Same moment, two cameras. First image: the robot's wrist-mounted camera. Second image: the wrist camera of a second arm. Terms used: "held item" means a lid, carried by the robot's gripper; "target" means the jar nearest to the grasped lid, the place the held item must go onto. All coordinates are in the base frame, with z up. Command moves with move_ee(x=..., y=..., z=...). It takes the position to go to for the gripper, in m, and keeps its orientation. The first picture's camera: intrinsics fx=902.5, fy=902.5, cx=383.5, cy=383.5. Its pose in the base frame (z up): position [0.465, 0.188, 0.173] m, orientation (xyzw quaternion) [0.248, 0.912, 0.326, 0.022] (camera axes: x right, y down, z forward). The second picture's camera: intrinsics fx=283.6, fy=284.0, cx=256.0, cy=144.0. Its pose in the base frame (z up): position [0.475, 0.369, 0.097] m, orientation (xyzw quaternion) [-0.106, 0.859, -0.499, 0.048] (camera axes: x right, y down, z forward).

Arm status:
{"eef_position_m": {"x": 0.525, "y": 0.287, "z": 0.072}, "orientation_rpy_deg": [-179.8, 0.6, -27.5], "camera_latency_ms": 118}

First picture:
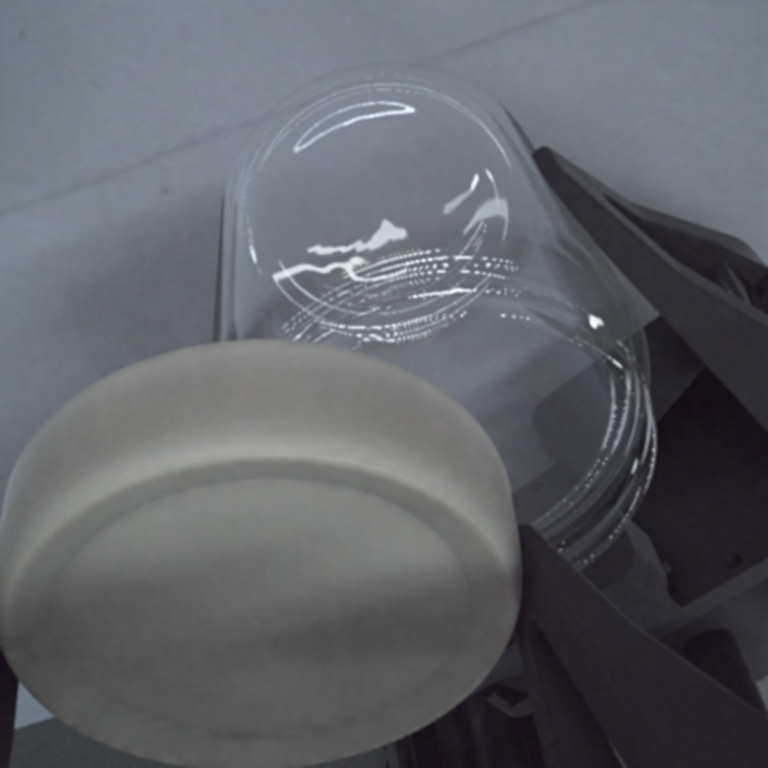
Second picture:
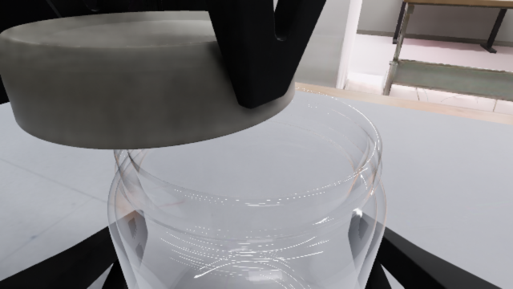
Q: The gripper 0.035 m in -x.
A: move_ee(x=0.490, y=0.287, z=0.072)
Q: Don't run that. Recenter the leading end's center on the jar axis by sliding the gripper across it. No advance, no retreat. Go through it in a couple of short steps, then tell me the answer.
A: Now at {"x": 0.525, "y": 0.287, "z": 0.072}
Move by {"x": -0.031, "y": 0.011, "z": 0.000}
x: 0.525 - 0.031 = 0.494
y: 0.287 + 0.011 = 0.298
z: 0.072 + 0.000 = 0.072
=> move_ee(x=0.494, y=0.298, z=0.072)
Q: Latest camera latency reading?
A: 118 ms
